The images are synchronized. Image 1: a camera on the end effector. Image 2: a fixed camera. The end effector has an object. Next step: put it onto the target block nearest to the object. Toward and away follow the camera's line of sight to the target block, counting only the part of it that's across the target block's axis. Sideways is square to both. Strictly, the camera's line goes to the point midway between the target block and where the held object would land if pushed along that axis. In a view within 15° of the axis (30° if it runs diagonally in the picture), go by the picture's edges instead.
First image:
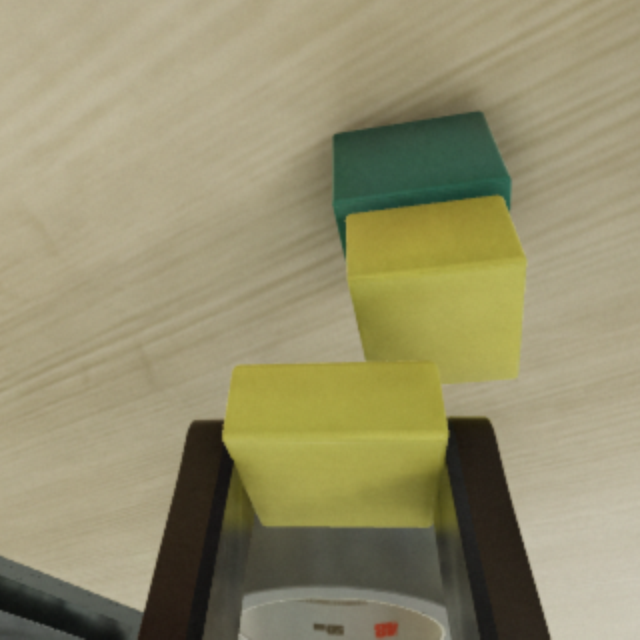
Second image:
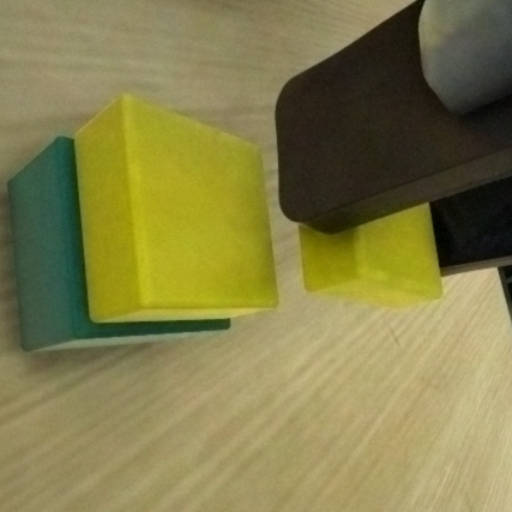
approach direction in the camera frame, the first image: [0.04, -0.64, 0.77]
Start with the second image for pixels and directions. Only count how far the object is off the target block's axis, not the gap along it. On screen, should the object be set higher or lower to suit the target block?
higher
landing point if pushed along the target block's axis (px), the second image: x=286, y=236
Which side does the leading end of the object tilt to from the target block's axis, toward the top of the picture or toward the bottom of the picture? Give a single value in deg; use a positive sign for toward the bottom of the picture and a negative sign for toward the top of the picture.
3
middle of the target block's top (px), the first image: x=440, y=335
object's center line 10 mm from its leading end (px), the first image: x=340, y=482
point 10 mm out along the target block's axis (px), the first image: x=449, y=386
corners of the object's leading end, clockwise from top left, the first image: x=231, y=361, x=437, y=356, x=426, y=458, x=266, y=459
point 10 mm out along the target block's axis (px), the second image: x=253, y=195
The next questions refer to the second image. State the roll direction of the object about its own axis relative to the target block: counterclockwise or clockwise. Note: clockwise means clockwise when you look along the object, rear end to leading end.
clockwise
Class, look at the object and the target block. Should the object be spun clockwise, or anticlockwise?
anticlockwise
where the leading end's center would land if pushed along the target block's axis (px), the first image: x=339, y=338
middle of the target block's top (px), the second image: x=213, y=213
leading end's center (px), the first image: x=339, y=415
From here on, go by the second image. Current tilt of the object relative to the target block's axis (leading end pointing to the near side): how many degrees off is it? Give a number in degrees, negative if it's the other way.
2
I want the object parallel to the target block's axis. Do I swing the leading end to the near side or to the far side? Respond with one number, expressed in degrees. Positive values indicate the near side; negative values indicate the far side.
-2
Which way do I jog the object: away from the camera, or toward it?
toward
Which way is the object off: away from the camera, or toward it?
away
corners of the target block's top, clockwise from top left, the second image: x=121, y=87, x=263, y=144, x=282, y=308, x=142, y=309
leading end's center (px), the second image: x=344, y=216
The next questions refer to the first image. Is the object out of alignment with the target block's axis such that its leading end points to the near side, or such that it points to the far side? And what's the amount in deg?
3 degrees to the near side
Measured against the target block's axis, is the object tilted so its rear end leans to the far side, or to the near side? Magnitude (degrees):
3 degrees to the far side
